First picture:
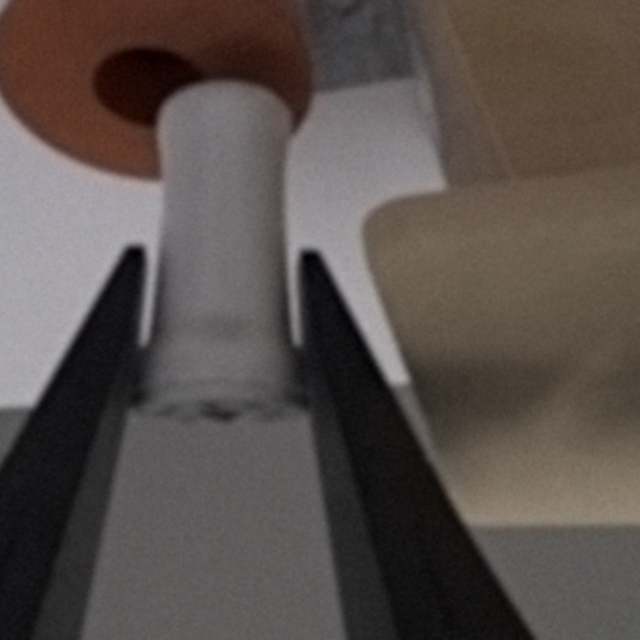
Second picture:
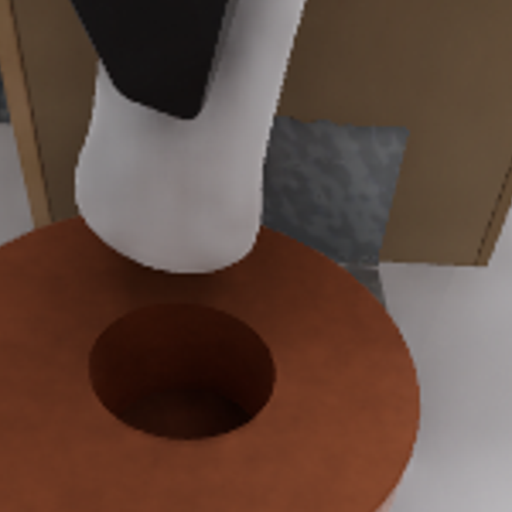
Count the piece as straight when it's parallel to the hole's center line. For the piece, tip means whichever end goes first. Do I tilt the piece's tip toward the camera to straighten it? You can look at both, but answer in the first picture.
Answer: No.
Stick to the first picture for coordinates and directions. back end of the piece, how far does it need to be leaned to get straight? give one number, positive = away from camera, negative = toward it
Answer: -8°
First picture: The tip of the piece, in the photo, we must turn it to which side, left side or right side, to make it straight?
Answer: right
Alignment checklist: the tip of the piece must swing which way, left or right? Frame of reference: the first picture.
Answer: right
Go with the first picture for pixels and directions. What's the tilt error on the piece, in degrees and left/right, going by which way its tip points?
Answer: 3° left
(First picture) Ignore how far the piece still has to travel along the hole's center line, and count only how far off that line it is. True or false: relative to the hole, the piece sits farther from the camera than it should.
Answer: False
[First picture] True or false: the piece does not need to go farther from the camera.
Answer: False
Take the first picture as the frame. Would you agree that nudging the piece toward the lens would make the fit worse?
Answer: Yes
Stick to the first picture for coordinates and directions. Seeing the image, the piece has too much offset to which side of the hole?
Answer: The right
